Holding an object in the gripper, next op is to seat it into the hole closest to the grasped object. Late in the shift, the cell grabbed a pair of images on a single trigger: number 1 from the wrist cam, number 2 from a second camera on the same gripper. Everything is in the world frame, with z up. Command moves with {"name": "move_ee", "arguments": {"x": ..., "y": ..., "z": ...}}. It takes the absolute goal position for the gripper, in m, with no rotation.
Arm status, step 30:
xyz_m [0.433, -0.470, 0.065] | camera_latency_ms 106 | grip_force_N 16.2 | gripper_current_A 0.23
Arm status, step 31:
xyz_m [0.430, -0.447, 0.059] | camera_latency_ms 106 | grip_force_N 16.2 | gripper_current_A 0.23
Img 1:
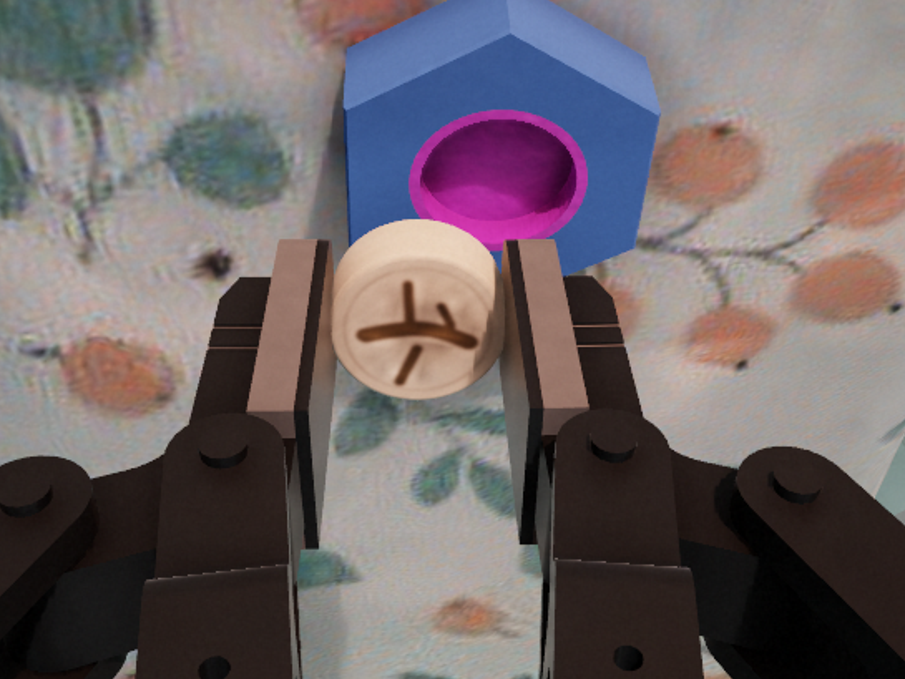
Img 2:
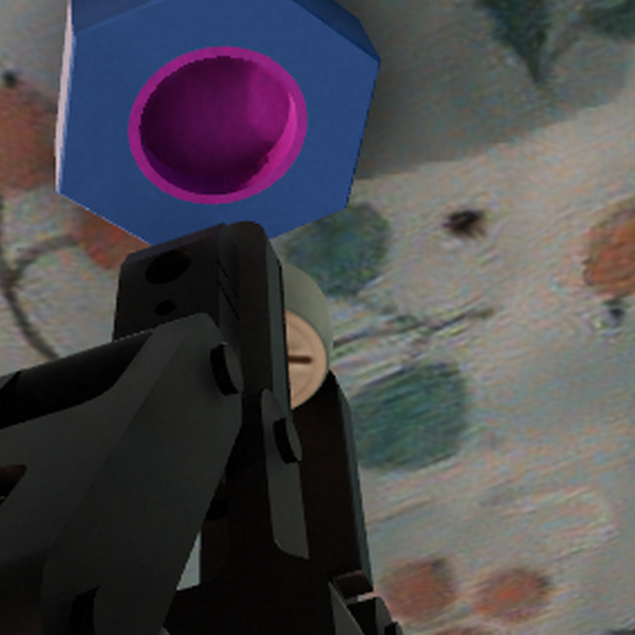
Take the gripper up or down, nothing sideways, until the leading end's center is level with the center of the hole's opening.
{"name": "move_ee", "arguments": {"x": 0.430, "y": -0.447, "z": 0.028}}
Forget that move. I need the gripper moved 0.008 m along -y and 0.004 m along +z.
{"name": "move_ee", "arguments": {"x": 0.430, "y": -0.455, "z": 0.063}}
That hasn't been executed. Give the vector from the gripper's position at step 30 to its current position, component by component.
[-0.003, 0.023, -0.006]
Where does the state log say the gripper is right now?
[0.430, -0.447, 0.059]
